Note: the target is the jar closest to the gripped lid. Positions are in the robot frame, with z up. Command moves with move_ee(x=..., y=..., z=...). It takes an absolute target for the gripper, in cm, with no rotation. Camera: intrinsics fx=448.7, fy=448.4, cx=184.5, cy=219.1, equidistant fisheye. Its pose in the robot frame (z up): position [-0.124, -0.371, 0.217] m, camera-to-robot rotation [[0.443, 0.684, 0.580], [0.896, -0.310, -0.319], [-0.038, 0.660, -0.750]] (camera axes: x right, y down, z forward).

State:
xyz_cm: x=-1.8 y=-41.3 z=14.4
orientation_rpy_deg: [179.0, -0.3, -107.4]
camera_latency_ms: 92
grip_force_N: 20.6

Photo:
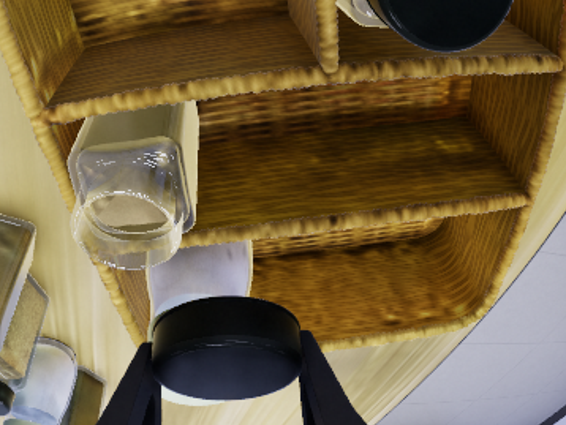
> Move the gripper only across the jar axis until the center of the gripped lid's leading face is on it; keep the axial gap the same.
move_ee(x=-4.1, y=-43.9, z=14.4)
